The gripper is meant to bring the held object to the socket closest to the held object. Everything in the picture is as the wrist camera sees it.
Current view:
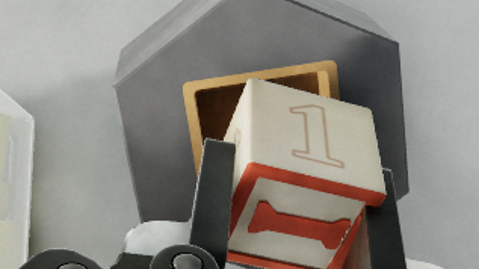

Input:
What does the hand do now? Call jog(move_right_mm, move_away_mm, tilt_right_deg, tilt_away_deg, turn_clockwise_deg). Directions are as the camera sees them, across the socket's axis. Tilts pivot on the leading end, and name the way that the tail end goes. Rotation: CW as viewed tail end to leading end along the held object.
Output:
jog(-5.3, 3.1, 11, -18, -25)
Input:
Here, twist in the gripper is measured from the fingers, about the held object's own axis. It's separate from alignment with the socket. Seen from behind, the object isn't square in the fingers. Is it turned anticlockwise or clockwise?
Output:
clockwise
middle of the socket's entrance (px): (268, 143)
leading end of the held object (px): (289, 138)
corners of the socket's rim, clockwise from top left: (191, 90), (327, 69), (340, 191), (212, 212)
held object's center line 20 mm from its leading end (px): (292, 196)
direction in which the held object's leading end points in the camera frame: [-0.03, -0.66, 0.75]
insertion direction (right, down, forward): [-0.13, -0.36, 0.92]
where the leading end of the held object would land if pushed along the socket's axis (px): (284, 125)
